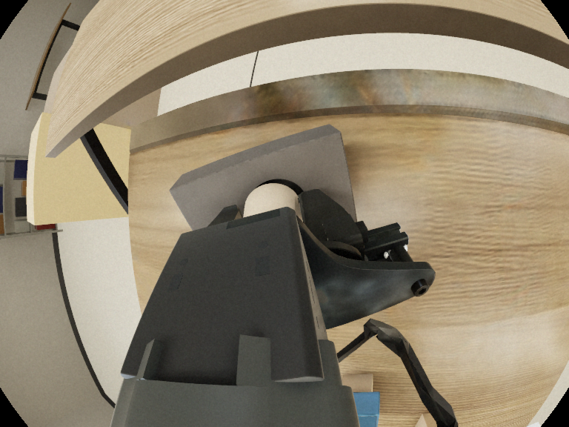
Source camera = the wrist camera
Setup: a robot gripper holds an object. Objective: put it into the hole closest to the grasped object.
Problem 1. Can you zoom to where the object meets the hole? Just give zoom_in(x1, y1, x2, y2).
zoom_in(210, 120, 350, 260)
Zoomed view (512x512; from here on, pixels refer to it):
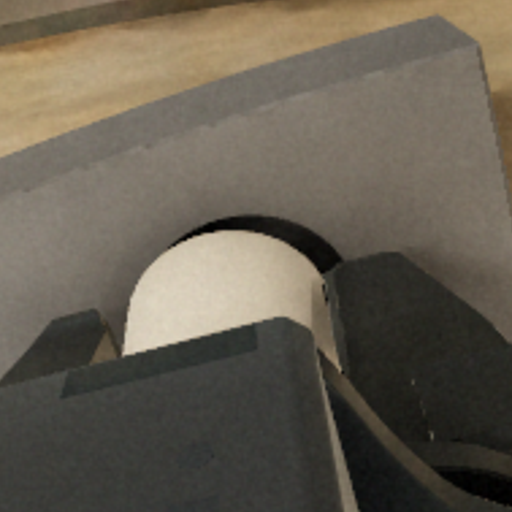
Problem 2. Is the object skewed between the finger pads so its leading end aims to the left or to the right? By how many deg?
Can't tell exactly from this view: somewhere between 39 degrees left and 35 degrees right. I'd look again from closer, or from another side.
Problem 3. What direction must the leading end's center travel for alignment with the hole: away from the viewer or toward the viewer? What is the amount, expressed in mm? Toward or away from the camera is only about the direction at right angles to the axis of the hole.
away, 0.2 mm
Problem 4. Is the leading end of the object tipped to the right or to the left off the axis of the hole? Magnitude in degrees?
0 degrees
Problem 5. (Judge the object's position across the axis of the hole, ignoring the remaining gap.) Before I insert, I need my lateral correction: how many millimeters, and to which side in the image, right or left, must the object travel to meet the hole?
2.8 mm, right
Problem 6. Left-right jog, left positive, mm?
-2.8 mm
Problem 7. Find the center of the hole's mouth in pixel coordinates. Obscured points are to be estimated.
[248, 313]
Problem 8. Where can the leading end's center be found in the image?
[230, 320]
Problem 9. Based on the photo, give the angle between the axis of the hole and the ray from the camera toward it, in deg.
30 degrees
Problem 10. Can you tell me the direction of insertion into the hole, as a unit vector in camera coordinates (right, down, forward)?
[-0.07, -0.52, 0.85]
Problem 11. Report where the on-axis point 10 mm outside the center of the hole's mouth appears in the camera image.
[251, 349]
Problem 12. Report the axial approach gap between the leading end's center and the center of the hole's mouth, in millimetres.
1.9 mm
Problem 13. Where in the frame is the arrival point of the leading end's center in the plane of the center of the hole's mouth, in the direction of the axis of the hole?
[230, 314]
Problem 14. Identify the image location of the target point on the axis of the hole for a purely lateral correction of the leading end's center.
[249, 320]
